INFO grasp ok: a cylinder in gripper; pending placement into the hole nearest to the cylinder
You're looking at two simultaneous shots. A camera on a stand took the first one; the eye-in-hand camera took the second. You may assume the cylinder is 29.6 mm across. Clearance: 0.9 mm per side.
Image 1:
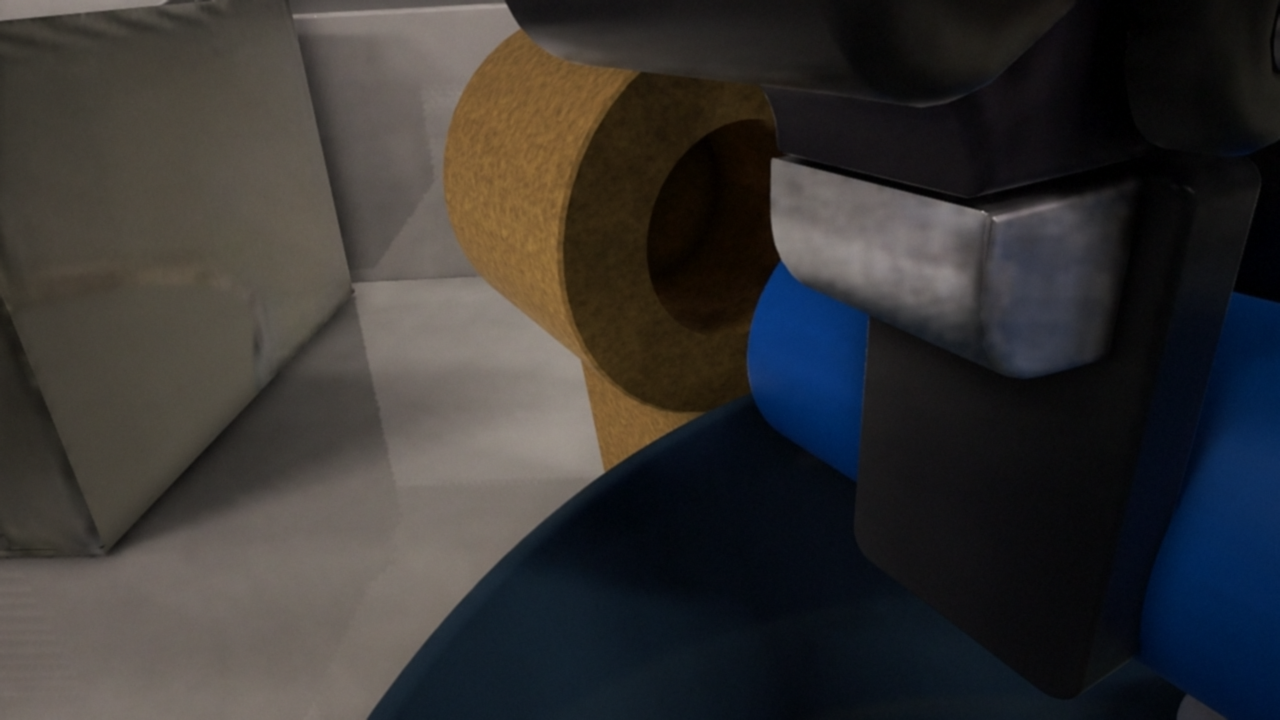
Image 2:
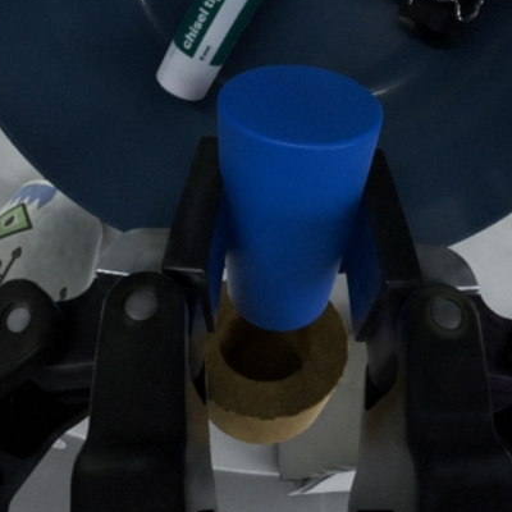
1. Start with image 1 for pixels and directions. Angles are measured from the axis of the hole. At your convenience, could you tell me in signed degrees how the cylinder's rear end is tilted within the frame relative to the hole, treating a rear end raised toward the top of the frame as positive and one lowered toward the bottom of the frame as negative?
+2°
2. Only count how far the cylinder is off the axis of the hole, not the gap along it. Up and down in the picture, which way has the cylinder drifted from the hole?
Down
